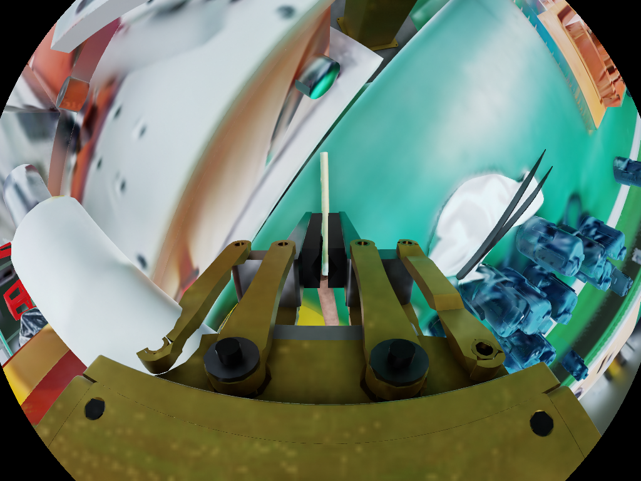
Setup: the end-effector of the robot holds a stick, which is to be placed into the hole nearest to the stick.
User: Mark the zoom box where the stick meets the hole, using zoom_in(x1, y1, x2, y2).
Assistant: zoom_in(270, 210, 370, 310)
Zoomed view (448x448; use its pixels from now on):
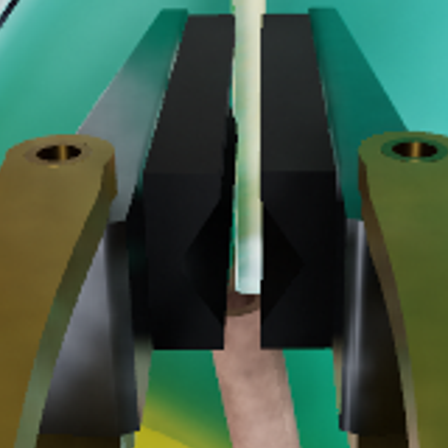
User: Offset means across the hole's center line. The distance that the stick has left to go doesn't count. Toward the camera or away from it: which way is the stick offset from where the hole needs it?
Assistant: Away
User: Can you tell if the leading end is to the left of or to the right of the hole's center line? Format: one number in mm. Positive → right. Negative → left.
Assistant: 2.8
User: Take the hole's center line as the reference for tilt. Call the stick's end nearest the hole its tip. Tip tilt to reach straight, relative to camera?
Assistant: 6° away from the camera.
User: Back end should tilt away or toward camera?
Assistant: toward
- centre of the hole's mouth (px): (237, 299)
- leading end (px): (252, 288)
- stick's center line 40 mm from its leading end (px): (248, 50)
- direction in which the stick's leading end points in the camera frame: [0.02, 0.98, 0.21]
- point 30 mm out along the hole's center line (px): (204, 131)
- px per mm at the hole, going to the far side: 2.8
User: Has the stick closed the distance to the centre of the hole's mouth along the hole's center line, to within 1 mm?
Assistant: yes
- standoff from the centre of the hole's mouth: 0.7 mm
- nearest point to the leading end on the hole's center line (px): (236, 296)
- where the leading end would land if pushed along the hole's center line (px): (253, 292)
